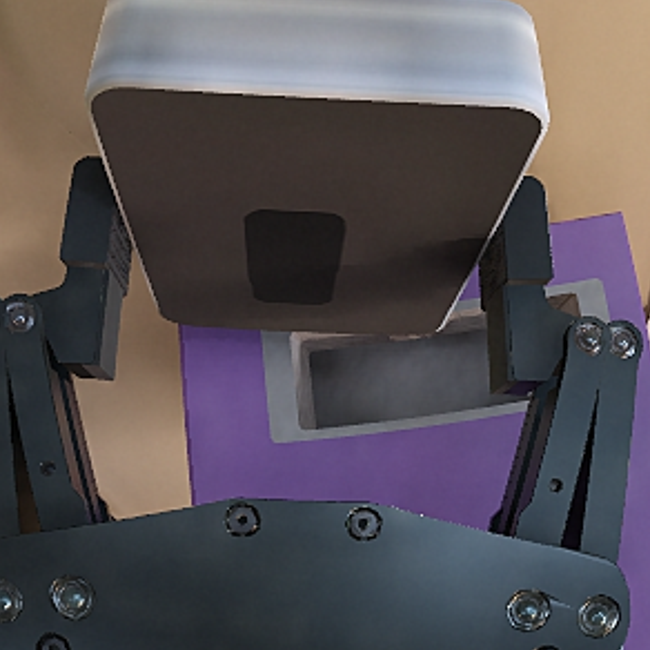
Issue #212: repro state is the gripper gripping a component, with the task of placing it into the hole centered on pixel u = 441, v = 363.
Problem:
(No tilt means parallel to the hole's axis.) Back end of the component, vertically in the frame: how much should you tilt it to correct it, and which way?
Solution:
10°, down

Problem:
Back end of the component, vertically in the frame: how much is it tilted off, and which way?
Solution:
10°, up

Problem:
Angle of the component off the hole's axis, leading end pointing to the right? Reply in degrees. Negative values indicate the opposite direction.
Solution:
-8

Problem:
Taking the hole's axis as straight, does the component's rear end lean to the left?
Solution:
no

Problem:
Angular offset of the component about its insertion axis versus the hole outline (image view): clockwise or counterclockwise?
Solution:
clockwise

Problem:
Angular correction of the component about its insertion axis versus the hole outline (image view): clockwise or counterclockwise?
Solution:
counterclockwise

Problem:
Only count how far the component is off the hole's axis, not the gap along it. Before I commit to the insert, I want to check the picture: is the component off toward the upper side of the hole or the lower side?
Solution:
It's off toward the upper side in the picture.
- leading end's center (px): (301, 296)
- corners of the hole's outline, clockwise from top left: (289, 331), (576, 291), (594, 388), (299, 431)
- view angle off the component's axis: 21°

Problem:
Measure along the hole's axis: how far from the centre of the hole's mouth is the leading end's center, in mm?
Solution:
Hard to tell when looking along the axis: probably 0 to 11 mm. A look from the side would help.
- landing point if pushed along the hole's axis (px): (304, 301)
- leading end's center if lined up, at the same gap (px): (442, 360)
